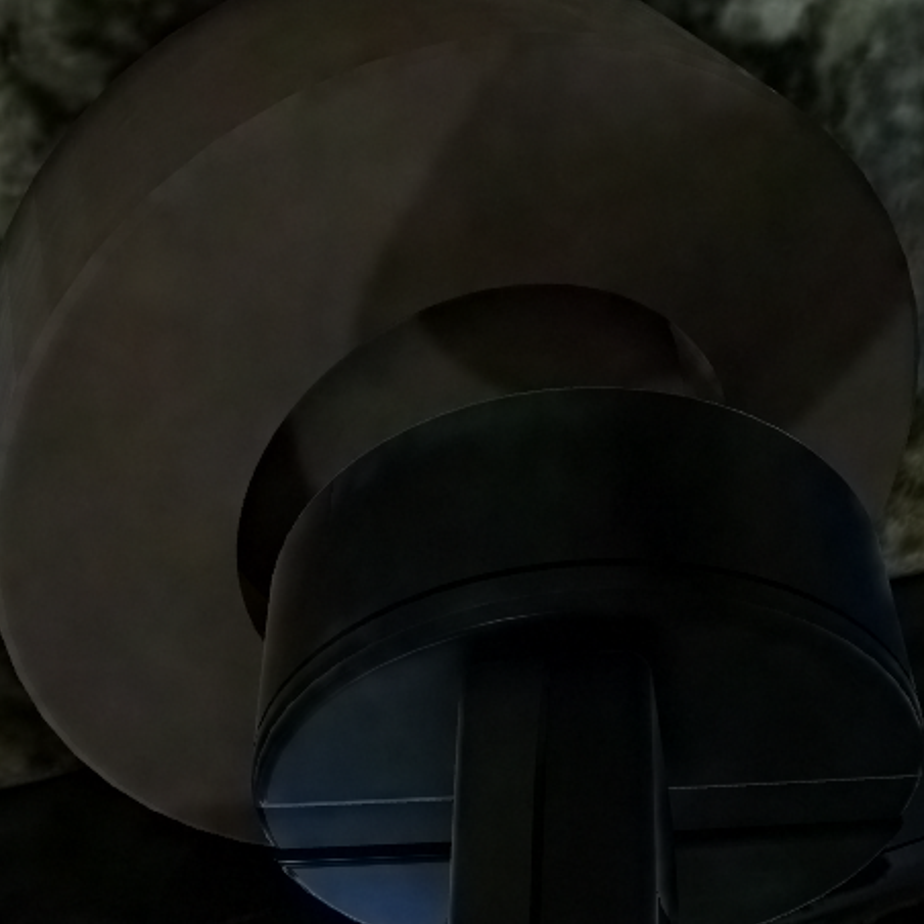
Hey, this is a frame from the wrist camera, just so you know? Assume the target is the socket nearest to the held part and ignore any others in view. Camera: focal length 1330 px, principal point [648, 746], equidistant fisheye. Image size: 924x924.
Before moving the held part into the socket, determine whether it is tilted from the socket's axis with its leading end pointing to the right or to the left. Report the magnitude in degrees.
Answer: 20.4° right
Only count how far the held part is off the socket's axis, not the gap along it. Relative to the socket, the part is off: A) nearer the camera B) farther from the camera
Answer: A
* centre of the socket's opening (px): [496, 520]
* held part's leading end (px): [578, 615]
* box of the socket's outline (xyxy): [237, 285, 731, 714]
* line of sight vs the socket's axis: 42.4°
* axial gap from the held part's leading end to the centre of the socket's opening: 24.2 mm
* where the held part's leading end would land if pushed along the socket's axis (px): [489, 465]
